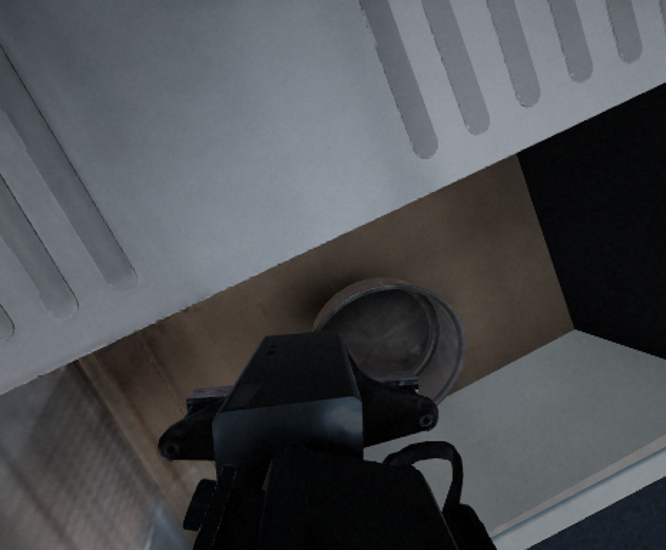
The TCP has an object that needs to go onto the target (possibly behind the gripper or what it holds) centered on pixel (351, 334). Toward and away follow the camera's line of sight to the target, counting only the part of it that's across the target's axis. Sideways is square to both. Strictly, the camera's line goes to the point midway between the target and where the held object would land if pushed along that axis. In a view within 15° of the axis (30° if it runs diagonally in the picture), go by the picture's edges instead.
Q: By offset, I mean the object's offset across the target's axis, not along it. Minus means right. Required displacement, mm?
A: 14.3 mm

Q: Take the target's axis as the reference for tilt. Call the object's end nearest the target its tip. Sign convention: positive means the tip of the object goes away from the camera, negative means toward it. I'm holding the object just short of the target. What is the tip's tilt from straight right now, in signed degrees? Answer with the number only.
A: -11
